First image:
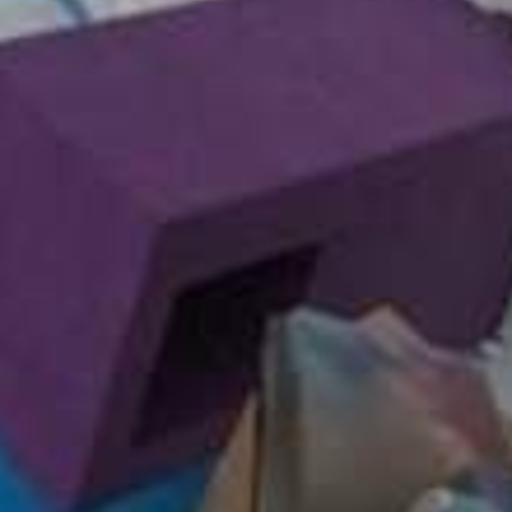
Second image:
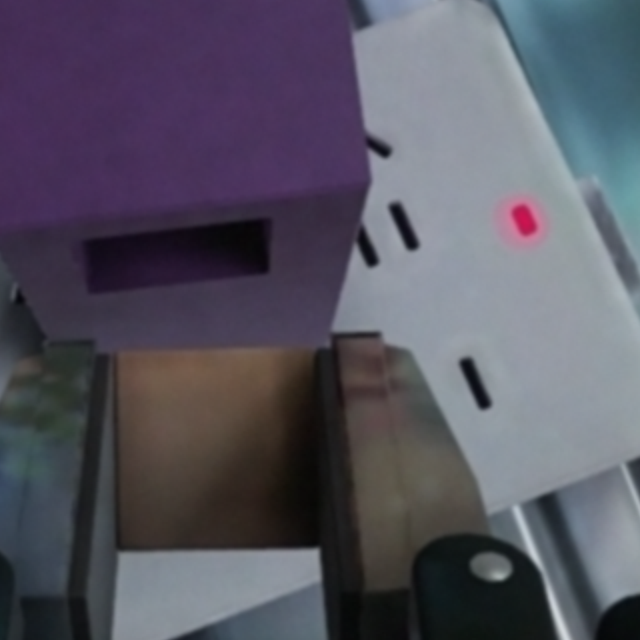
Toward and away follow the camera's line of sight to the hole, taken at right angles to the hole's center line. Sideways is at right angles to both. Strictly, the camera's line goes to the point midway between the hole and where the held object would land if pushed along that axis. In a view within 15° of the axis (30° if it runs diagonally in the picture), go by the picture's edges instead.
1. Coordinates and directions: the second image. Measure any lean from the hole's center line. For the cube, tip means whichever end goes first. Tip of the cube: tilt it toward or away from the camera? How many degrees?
Away, 6°
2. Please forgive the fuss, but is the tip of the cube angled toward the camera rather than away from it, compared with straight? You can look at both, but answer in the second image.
Yes
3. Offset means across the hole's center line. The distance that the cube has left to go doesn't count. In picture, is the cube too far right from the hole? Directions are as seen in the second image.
Yes
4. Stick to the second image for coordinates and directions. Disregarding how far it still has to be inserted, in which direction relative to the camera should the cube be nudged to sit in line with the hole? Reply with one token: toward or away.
away
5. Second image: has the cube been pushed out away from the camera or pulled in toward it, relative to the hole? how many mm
pulled in toward the camera, 3.8 mm
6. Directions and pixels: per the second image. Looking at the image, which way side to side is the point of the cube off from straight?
Right
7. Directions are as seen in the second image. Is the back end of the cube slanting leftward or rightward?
It slants leftward.
